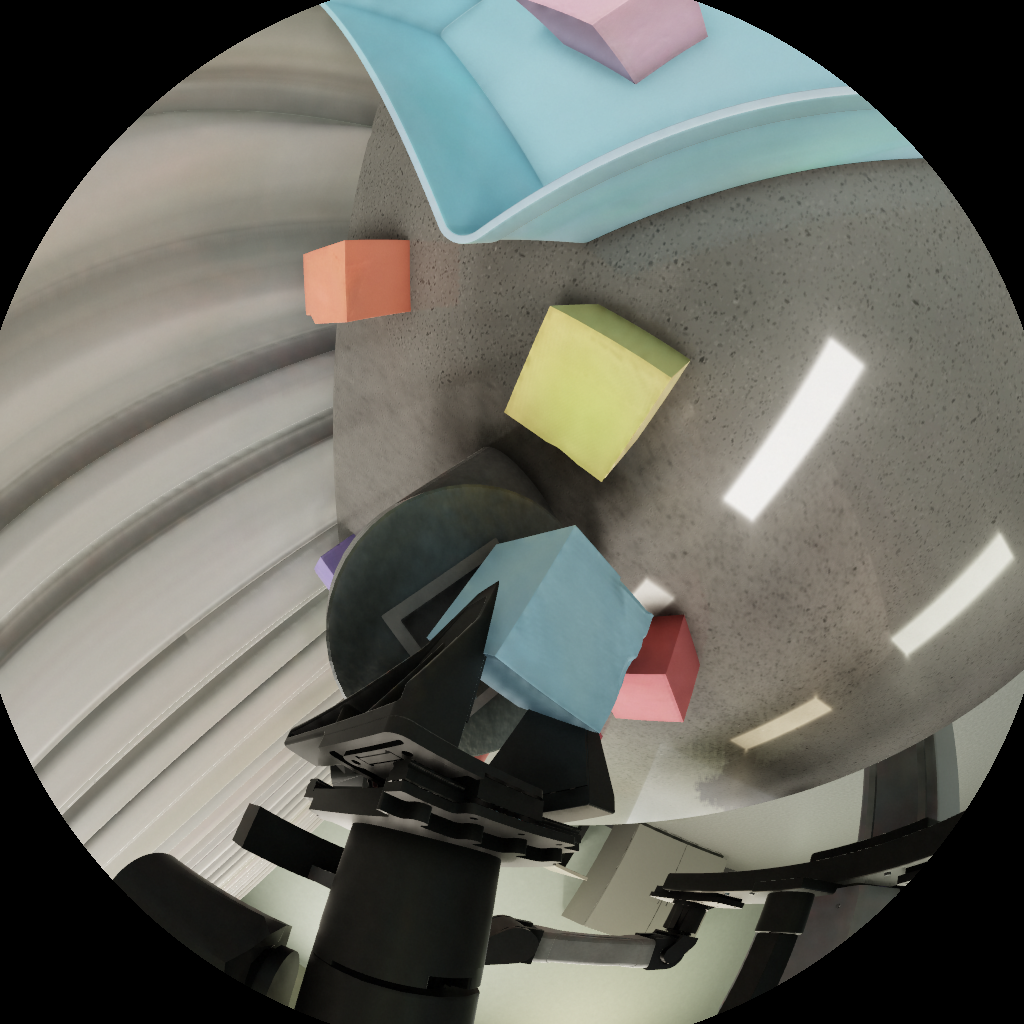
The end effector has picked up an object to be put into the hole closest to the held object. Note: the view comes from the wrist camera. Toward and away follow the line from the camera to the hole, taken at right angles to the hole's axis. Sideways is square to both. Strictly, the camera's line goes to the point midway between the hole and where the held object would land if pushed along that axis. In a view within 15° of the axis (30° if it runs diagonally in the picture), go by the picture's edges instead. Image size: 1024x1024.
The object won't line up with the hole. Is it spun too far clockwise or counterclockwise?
It's spun 14° too far counterclockwise.
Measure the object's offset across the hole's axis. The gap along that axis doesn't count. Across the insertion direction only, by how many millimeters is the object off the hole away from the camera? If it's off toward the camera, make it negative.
+2 mm
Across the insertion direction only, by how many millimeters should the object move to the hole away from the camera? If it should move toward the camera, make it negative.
-2 mm
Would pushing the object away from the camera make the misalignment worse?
Yes
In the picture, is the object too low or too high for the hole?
It's too high in the picture.
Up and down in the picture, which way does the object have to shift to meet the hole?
Down
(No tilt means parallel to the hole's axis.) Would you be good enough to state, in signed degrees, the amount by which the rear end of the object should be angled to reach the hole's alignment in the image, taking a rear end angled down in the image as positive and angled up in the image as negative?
+12°
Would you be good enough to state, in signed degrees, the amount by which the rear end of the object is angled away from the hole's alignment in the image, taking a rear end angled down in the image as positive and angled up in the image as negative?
-12°
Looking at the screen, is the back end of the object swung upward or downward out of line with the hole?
upward
